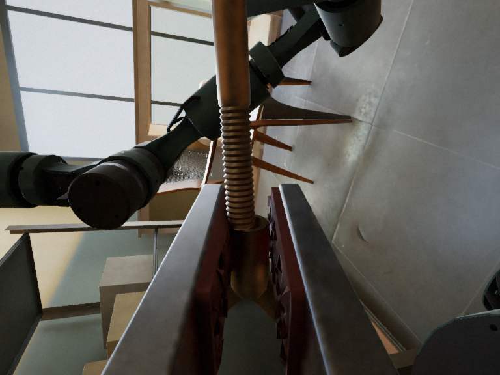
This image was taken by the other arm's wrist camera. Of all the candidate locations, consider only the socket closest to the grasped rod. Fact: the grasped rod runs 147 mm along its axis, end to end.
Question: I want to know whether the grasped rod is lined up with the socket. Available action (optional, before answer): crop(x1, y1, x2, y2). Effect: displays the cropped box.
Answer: crop(140, 100, 340, 300)
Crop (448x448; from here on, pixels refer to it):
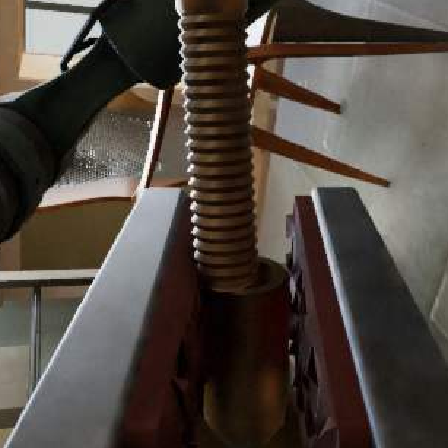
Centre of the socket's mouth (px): (244, 273)
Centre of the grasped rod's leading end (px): (227, 284)
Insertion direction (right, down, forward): [0.01, 0.93, 0.36]
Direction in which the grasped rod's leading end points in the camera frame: [0.05, 0.97, 0.22]
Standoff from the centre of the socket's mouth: 1.2 mm
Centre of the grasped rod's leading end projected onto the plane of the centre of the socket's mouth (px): (228, 294)
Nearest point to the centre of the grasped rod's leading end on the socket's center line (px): (244, 263)

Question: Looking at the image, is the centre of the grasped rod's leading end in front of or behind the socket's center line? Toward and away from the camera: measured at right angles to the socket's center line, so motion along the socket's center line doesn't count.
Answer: In front

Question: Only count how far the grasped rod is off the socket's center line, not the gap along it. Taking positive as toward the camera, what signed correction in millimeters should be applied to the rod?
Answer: -4.4 mm

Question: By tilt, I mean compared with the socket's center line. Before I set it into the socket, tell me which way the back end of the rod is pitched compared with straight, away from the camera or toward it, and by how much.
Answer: Away from the camera by 8°

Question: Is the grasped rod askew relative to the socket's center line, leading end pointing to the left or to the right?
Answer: Right

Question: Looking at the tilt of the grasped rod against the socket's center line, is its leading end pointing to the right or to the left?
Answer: Right
